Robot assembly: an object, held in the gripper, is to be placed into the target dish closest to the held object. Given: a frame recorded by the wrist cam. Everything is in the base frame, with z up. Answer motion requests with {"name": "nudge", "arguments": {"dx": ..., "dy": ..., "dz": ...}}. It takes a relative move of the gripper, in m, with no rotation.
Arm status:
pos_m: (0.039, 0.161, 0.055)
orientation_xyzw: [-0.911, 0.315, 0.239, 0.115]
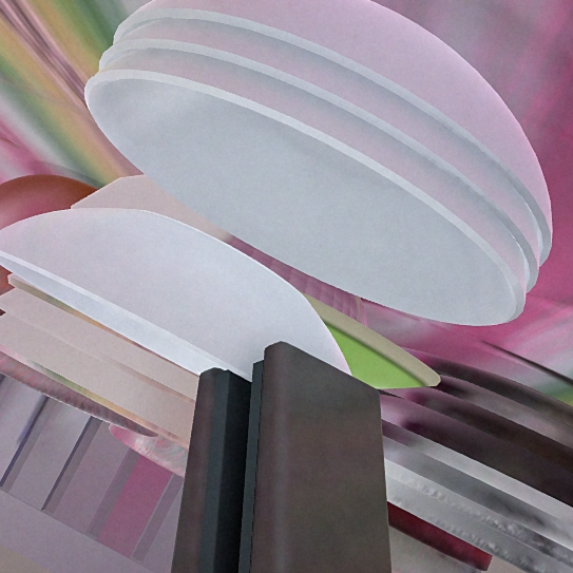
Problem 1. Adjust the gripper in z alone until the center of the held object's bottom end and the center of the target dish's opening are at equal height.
{"name": "nudge", "arguments": {"dx": 0.000, "dy": 0.000, "dz": -0.009}}
